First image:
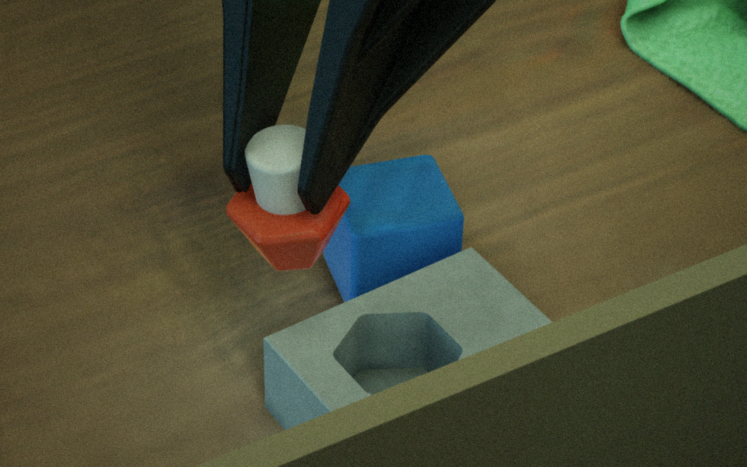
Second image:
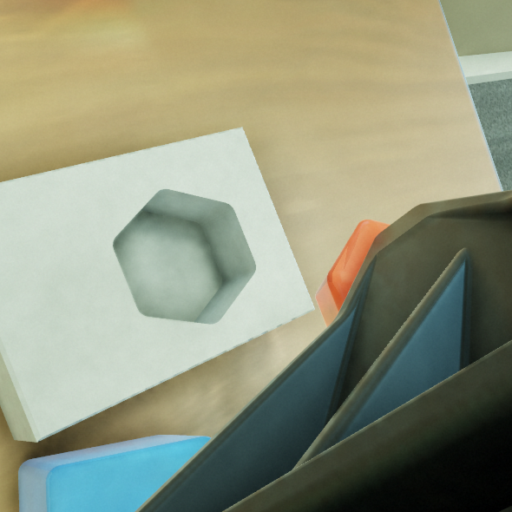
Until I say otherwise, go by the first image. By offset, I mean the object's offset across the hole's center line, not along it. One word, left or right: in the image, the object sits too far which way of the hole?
left
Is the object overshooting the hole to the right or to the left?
left
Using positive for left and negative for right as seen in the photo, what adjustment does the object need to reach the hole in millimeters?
-25.6 mm
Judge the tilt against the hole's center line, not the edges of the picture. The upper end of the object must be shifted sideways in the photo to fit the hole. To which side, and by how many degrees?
Right, 4°
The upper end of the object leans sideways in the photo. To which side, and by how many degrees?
Left, 4°
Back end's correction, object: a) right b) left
a
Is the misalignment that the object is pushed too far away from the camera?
Yes
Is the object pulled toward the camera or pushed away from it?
pushed
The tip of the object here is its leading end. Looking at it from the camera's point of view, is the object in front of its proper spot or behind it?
behind
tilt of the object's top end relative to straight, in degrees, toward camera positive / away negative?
+2°
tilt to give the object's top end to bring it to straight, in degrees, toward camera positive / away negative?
-2°
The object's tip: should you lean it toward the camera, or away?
toward
